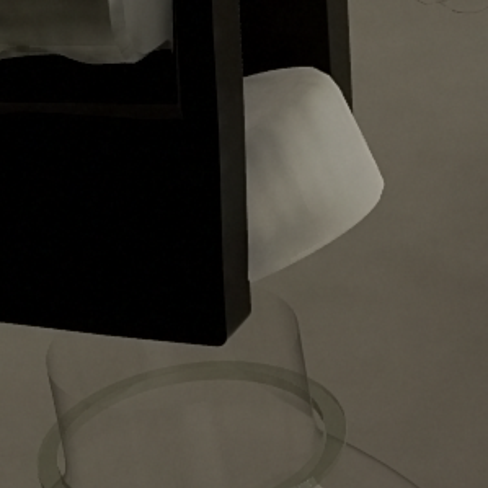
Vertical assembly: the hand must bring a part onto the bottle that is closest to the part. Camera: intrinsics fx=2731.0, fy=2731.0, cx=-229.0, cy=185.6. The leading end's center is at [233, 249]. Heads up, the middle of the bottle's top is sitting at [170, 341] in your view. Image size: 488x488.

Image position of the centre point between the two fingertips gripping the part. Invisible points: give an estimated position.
[174, 256]

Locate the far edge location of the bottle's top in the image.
[161, 281]

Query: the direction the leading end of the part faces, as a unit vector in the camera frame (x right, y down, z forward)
[0.42, 0.90, 0.14]

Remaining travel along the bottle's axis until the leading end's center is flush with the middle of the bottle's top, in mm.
6 mm

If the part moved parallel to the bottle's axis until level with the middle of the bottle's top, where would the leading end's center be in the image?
[244, 308]

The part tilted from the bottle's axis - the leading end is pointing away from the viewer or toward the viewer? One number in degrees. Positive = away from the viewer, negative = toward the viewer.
-14

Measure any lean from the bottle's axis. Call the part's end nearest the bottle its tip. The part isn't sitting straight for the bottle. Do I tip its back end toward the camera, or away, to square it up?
Toward

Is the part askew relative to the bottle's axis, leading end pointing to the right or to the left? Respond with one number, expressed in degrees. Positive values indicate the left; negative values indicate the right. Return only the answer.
-13

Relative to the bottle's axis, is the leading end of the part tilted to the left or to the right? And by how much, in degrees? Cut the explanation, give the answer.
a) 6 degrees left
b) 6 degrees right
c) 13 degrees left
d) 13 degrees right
d

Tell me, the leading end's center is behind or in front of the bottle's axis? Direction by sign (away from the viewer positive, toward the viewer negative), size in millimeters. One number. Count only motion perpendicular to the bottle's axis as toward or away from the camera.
4

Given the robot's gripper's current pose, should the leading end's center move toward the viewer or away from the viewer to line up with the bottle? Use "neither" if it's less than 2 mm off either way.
toward
